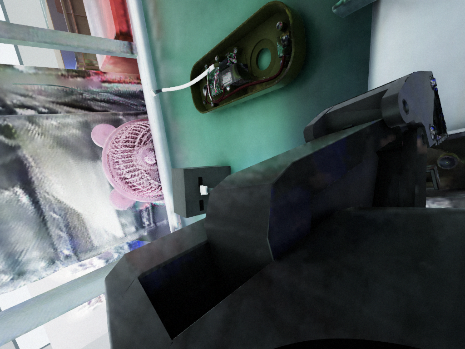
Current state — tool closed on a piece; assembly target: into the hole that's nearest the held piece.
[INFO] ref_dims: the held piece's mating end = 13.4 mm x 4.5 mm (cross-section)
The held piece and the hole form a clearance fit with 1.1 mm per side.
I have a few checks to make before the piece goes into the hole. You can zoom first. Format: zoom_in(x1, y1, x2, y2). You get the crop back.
zoom_in(150, 130, 250, 230)
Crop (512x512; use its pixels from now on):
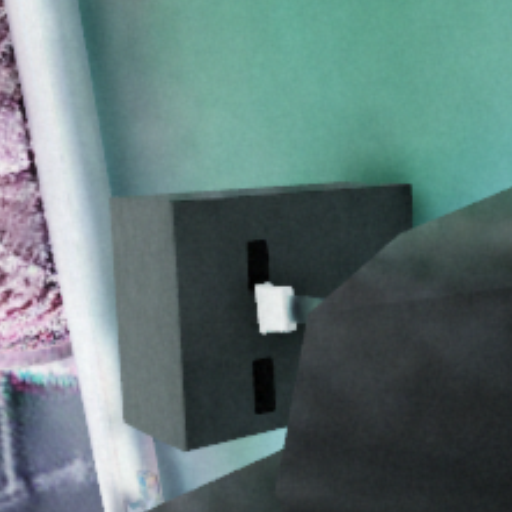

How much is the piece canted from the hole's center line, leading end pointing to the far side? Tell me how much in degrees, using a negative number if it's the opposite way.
3

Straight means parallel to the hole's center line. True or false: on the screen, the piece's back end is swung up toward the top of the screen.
True

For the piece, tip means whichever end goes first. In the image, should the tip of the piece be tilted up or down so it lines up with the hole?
up

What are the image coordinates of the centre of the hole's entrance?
(258, 268)

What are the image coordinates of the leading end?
(262, 308)

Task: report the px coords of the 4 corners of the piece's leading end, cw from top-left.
(251, 285), (265, 283), (272, 331), (259, 333)

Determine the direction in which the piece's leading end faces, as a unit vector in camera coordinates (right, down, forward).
[-0.62, 0.13, 0.78]

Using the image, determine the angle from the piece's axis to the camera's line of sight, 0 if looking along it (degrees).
30°

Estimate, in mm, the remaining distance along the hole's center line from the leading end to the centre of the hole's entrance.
7.3 mm

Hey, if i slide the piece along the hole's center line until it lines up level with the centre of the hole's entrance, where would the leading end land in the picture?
(248, 305)

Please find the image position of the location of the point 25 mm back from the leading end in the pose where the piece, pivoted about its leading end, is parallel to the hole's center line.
(312, 319)
